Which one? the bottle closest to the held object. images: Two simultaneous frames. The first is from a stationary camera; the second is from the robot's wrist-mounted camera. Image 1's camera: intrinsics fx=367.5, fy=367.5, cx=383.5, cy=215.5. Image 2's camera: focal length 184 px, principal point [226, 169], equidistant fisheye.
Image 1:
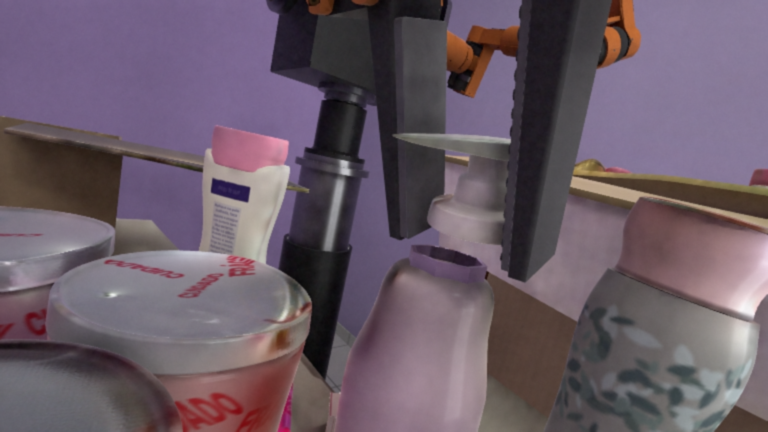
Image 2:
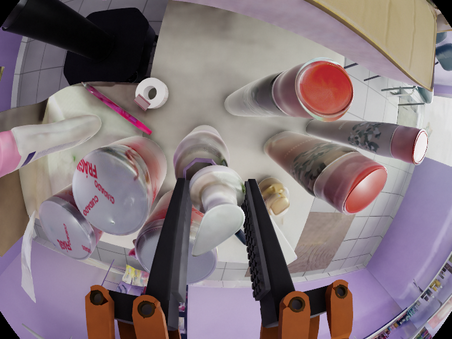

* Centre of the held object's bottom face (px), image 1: [475, 228]
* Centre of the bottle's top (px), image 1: [448, 254]
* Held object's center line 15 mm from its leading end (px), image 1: [483, 181]
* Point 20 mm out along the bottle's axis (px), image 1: [462, 197]
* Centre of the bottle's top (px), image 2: [202, 179]
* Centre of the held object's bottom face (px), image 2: [216, 188]
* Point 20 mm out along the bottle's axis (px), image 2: [201, 192]
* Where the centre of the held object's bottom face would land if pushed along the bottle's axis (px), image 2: [214, 181]
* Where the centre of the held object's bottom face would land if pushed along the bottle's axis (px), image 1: [466, 263]

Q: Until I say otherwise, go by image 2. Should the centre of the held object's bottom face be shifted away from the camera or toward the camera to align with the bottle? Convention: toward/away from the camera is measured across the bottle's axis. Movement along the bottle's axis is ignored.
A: Toward

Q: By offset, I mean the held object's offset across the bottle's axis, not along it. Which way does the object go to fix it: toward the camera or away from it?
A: Toward the camera, 1.9 mm.

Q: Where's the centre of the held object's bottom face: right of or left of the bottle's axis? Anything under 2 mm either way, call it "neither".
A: Right

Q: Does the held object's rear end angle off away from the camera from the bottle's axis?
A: Yes
